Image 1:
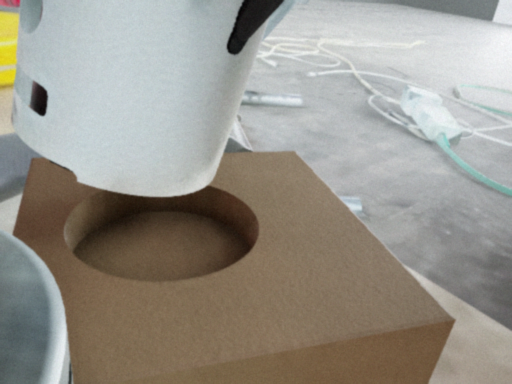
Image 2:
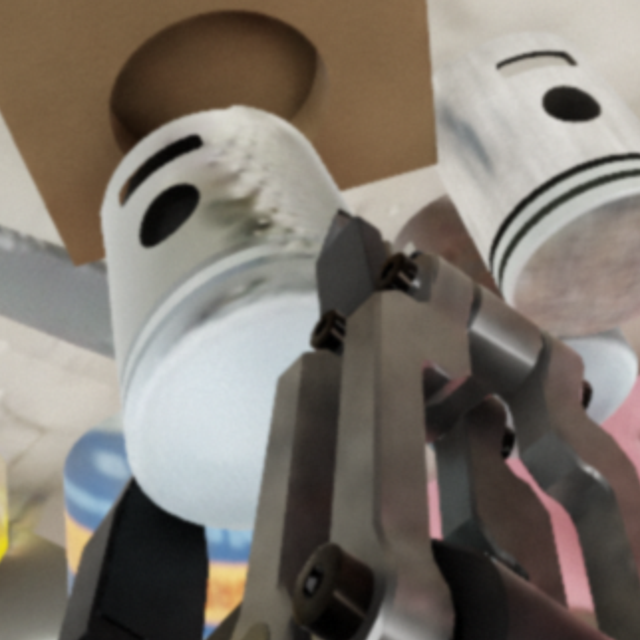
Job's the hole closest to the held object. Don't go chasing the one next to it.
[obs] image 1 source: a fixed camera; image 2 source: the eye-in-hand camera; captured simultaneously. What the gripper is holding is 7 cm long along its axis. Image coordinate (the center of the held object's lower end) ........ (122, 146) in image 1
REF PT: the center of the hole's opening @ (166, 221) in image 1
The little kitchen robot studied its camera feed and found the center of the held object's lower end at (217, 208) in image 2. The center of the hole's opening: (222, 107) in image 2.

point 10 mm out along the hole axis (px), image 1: (166, 193)
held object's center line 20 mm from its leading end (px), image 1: (135, 81)
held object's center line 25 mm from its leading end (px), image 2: (238, 271)
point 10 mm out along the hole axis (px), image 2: (229, 132)
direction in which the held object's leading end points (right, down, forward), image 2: [-0.21, -0.44, 0.87]
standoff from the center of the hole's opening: 22 mm
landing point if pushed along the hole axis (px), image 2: (202, 148)
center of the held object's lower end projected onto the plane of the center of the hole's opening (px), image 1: (124, 211)
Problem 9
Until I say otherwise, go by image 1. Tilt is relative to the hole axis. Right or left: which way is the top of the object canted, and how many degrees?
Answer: Right, 11 degrees
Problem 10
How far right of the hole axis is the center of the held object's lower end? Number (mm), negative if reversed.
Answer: -13
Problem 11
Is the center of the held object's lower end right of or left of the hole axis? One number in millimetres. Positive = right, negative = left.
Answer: -13
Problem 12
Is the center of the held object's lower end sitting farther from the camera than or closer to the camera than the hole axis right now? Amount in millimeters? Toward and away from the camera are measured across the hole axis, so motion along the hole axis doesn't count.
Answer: 7 mm farther
